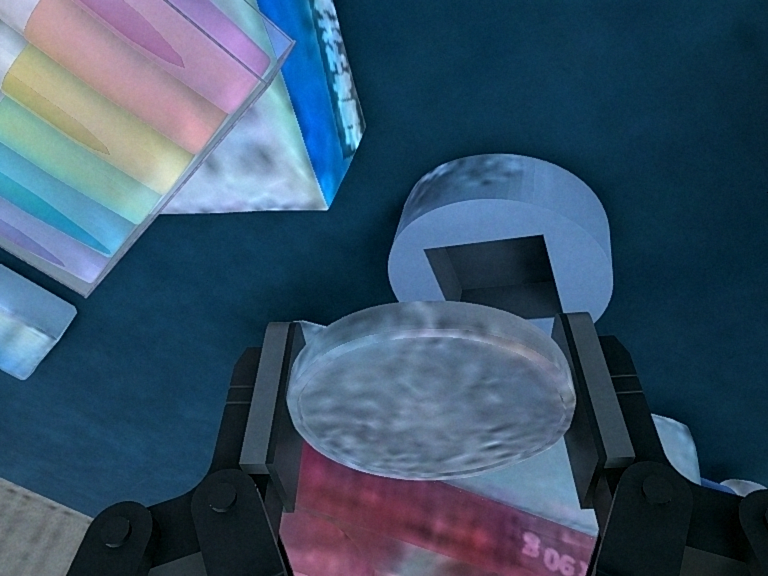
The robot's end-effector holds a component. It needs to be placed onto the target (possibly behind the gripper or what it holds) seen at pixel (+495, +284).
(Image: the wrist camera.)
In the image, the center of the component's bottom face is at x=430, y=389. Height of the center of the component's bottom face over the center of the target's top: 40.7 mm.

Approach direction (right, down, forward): [0.21, -0.73, 0.65]
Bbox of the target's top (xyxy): [389, 198, 612, 351]
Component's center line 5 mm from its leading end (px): x=431, y=409
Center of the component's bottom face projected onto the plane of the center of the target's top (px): x=455, y=259
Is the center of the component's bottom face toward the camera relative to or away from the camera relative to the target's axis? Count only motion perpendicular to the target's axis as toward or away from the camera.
Toward
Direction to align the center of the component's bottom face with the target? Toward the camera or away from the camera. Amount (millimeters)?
7 mm away
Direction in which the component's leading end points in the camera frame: [0.02, -0.74, 0.67]
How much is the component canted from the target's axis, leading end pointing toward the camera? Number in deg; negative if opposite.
-1.0
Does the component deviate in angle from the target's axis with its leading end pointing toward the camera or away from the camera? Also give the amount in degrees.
1.0 degrees away
